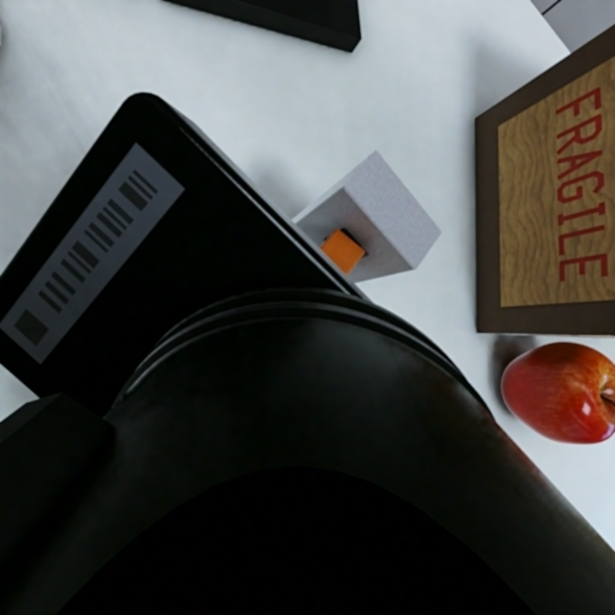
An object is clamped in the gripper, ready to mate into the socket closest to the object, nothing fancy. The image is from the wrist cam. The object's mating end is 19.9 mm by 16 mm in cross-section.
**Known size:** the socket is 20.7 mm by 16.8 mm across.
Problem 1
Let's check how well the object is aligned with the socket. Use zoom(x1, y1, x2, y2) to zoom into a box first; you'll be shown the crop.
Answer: zoom(300, 190, 400, 290)
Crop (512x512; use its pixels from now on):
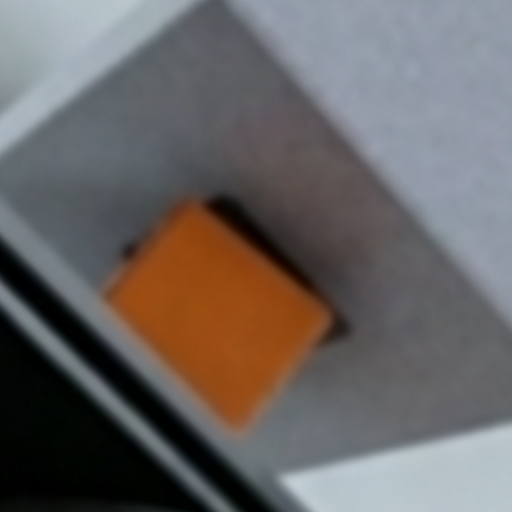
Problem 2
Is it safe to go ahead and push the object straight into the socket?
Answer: No. Roll the object 15.2° clockwise, as seen from its rear end. Move the object 3 mm to the far side. Then guide it straight in.
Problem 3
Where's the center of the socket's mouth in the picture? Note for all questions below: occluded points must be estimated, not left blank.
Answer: [231, 289]
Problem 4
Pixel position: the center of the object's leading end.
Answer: [229, 295]
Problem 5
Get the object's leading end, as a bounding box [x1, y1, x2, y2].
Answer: [131, 188, 340, 389]
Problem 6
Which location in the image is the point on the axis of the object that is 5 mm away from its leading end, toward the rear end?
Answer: [196, 335]
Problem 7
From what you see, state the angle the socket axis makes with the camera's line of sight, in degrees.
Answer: 59.8°
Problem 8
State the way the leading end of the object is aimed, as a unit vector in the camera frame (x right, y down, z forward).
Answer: [0.60, -0.75, 0.28]
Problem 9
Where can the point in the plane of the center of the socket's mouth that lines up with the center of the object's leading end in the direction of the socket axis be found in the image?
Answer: [243, 277]
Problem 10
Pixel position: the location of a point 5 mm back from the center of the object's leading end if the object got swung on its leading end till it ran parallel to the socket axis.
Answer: [197, 334]
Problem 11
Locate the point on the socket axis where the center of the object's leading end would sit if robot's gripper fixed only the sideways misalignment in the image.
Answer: [217, 307]
